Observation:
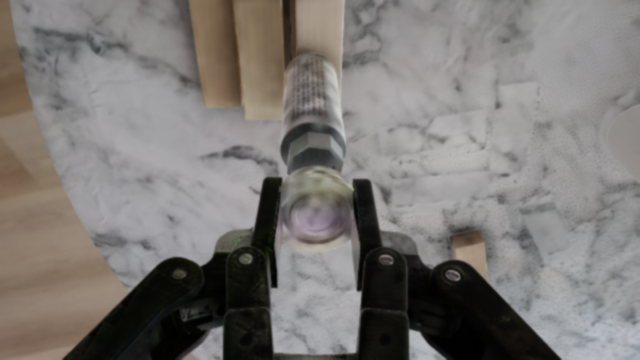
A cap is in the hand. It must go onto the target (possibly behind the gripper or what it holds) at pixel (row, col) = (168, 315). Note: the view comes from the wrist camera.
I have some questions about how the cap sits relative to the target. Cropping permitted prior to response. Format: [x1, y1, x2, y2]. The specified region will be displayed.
[260, 90, 400, 230]
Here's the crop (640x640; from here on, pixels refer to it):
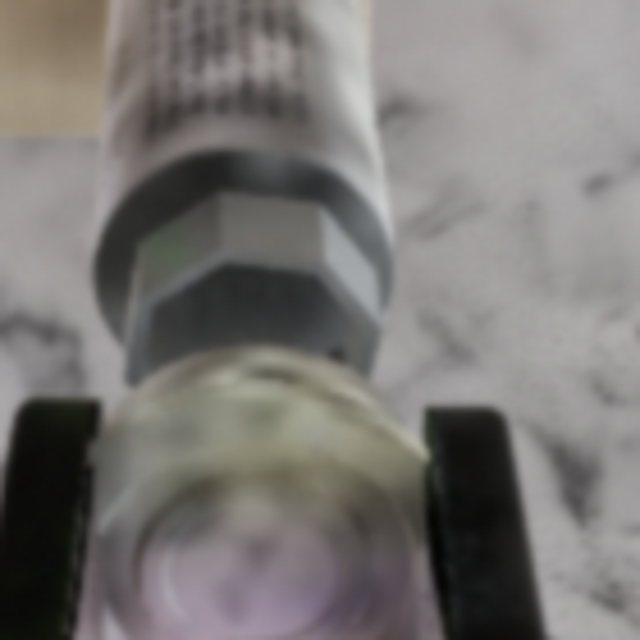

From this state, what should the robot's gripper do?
Tilt the cap's tail end 4° to the far side, pivoting on its leading end. Shift the cap 2.6 mm to the near side. Then push it straight on.
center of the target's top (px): (252, 356)
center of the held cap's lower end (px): (255, 485)
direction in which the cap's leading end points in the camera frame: [-0.01, -0.56, 0.83]
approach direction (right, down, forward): [-0.03, -0.61, 0.79]
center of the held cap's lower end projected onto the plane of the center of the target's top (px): (250, 379)
